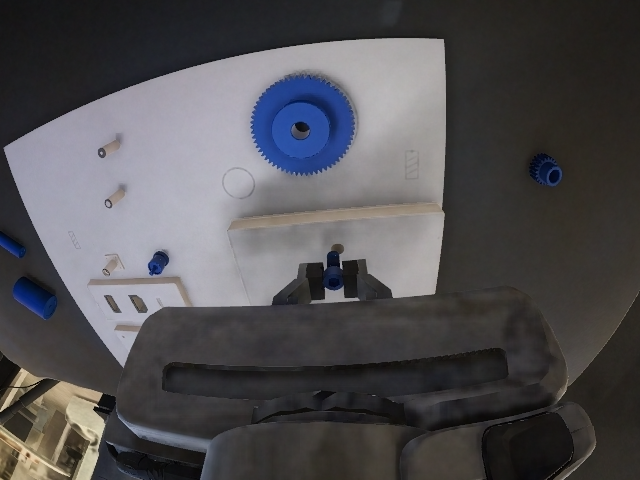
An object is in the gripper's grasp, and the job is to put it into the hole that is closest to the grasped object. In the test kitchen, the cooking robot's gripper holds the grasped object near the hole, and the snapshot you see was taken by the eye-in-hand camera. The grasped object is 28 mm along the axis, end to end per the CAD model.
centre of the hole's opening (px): [337, 249]
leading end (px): [333, 255]
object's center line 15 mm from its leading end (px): [333, 269]
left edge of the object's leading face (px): [326, 255]
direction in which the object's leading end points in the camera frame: [0.04, -0.54, 0.84]
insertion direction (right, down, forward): [0.03, -0.53, 0.85]
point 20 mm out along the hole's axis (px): [338, 266]
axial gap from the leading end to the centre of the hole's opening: 10 mm
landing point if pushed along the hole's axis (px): [333, 247]
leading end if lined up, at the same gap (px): [337, 257]
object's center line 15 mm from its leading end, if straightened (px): [333, 269]
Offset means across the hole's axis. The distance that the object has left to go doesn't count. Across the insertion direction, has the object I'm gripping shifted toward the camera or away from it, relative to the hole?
It has shifted toward the camera.
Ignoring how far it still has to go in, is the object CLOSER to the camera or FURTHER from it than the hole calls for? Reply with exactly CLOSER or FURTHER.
CLOSER
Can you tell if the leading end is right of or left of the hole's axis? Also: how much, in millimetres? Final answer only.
left, 3 mm
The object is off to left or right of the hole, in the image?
Left
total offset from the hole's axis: 4 mm
